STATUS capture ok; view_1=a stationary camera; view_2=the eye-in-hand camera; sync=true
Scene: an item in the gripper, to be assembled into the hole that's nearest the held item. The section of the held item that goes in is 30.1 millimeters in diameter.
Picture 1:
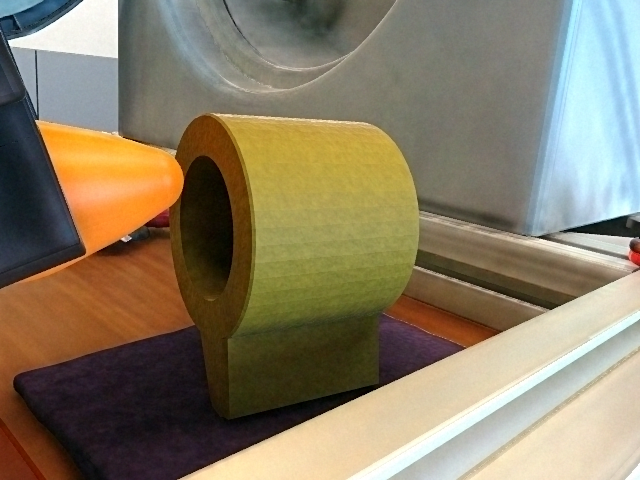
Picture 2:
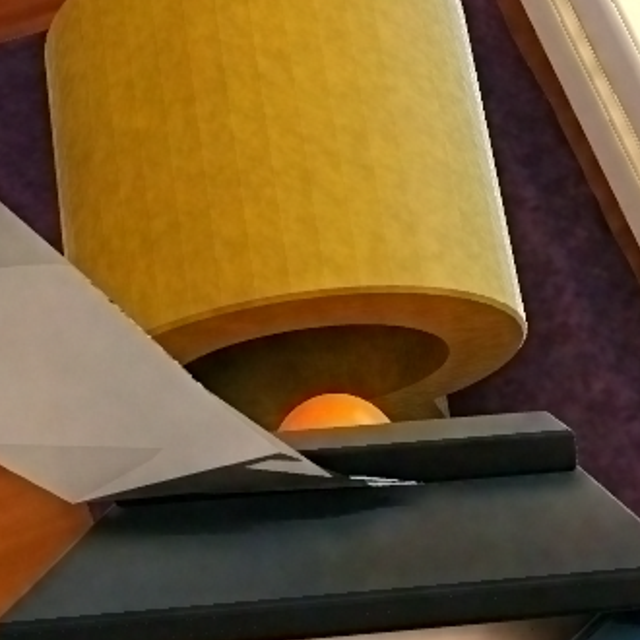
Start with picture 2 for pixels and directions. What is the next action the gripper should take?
Tilt the item's tail end 9 degrees towards the camera, pivoting on its leading end. Move the item 13.8 mm away from the camera. Then slide it straight in.
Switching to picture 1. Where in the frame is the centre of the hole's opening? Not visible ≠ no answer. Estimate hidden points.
(203, 228)
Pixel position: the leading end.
(182, 175)
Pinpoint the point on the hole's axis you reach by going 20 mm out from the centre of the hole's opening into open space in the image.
(120, 232)
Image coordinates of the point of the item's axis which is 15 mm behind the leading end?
(115, 185)
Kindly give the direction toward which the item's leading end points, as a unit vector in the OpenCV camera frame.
[0.86, -0.21, 0.46]
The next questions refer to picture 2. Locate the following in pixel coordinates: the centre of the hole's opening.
(309, 374)
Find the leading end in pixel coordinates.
(328, 394)
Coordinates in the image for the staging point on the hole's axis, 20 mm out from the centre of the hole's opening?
(332, 530)
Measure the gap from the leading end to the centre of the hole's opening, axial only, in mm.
6.8
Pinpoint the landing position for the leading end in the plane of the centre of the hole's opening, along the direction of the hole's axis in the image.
(319, 338)
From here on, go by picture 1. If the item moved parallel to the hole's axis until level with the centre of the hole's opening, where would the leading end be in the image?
(209, 175)
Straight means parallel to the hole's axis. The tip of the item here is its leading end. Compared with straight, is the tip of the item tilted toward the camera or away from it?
The tip is tilted 4° toward the camera.
